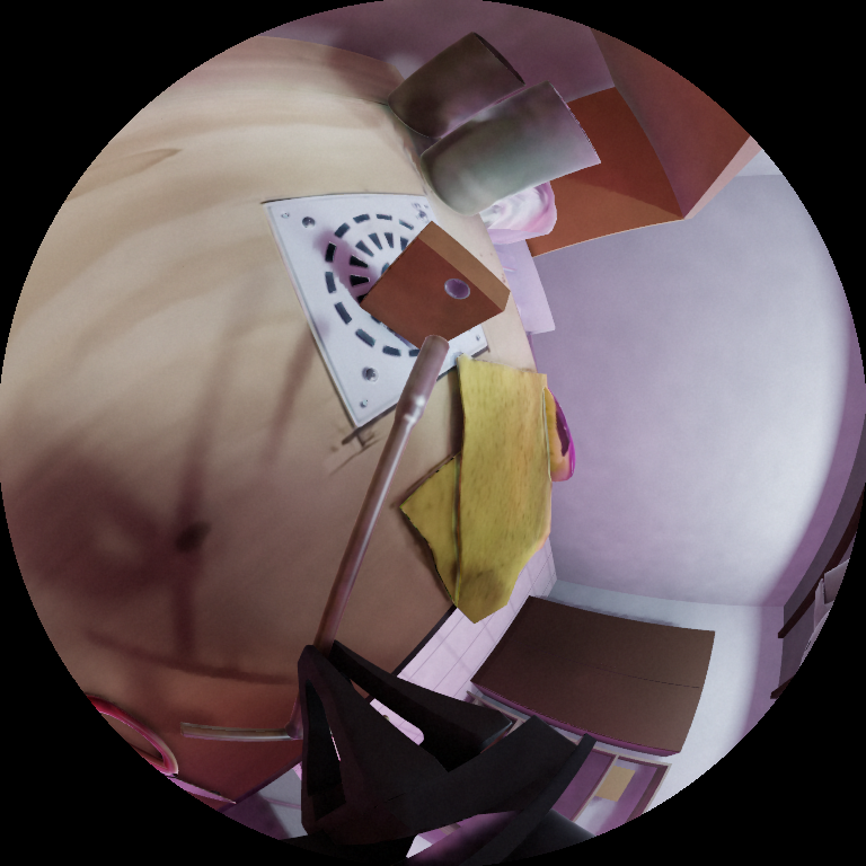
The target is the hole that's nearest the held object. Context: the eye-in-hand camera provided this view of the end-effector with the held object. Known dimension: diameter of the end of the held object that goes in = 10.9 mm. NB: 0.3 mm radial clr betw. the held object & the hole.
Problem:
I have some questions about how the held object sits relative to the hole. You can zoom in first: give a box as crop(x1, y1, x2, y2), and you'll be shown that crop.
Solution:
crop(320, 250, 510, 440)
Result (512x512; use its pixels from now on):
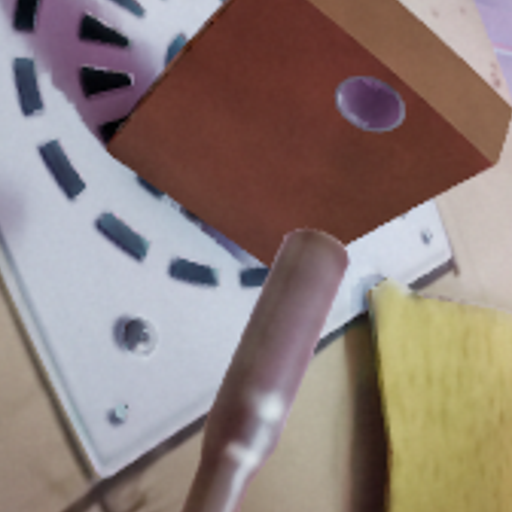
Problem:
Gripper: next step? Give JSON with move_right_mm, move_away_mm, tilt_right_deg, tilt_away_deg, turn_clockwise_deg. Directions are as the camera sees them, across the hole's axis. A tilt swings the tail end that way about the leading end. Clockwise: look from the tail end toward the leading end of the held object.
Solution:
{"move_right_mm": -2.4, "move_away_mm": -0.3, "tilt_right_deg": -1, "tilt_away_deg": -9, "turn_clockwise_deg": 0}
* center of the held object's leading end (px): (318, 245)
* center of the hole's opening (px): (369, 104)
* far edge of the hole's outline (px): (360, 125)
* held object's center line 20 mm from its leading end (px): (273, 355)
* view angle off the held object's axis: 62 degrees
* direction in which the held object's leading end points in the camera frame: [0.35, -0.92, 0.19]
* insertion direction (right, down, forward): [0.34, -0.88, 0.34]
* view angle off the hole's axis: 43 degrees
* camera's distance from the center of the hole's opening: 15.3 cm
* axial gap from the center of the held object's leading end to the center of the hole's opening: 34.6 mm
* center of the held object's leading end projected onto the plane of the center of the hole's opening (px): (380, 111)
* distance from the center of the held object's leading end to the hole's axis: 2.4 mm
